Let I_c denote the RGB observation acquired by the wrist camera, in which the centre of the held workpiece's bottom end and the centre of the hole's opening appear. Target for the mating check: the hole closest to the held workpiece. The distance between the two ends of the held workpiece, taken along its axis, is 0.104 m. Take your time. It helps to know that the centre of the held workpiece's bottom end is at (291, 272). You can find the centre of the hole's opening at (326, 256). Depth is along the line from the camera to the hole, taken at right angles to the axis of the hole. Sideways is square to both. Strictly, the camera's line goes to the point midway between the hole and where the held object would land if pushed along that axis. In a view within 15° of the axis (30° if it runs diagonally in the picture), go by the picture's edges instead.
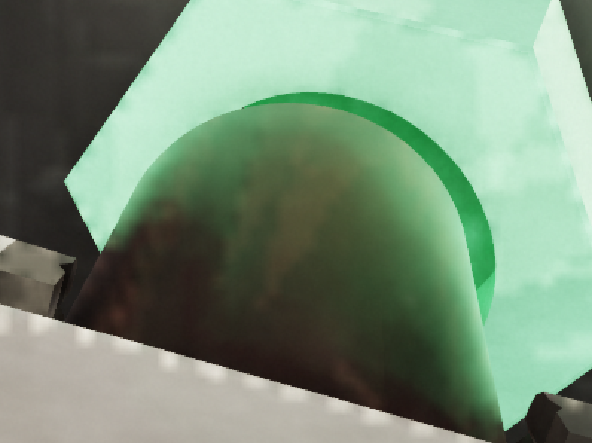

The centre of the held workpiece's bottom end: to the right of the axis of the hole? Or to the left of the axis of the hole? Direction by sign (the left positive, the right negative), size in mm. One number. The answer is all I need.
5.0

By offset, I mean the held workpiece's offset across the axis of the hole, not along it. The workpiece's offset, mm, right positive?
-5.0 mm

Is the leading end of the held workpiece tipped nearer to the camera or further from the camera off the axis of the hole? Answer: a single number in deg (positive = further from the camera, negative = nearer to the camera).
9.2

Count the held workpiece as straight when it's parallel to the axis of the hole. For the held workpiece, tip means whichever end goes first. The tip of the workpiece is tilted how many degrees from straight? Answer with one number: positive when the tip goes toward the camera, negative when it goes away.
-9.2°

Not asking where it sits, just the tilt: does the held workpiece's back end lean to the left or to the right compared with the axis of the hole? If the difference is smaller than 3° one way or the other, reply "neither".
Right

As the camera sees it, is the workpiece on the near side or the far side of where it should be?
the near side

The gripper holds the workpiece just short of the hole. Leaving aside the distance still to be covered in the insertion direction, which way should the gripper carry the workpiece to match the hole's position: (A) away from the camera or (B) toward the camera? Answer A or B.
A
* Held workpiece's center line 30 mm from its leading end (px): (280, 344)
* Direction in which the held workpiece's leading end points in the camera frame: [0.05, -0.41, 0.91]
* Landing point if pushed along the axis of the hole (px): (312, 241)
